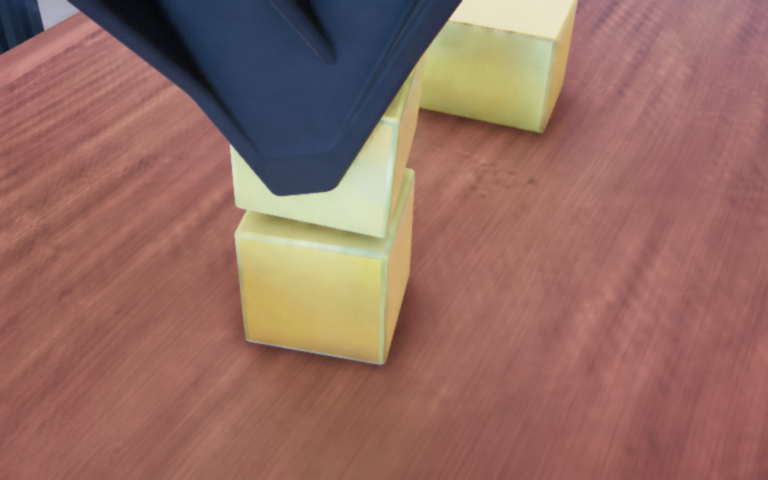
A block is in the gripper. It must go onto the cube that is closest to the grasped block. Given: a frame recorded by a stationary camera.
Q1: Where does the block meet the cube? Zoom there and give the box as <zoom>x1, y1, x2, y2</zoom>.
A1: <zoom>150, 20, 440, 310</zoom>
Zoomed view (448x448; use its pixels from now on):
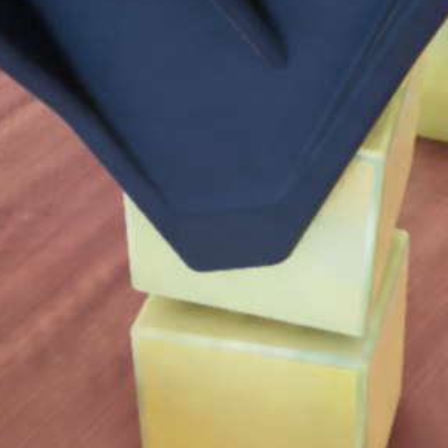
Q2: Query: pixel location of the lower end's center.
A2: (277, 224)
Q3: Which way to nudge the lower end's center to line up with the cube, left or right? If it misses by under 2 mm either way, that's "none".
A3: none
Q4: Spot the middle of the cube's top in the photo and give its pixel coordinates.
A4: (276, 275)
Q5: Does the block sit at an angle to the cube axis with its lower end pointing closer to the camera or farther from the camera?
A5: Farther
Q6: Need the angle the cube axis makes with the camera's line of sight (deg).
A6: 53°
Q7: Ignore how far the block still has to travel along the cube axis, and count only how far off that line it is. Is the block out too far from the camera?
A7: Yes
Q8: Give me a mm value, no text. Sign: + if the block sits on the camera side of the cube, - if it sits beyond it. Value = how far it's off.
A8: -2.6
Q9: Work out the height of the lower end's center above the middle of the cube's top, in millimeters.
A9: 6.0 mm
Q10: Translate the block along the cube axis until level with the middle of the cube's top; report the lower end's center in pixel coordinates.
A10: (278, 263)
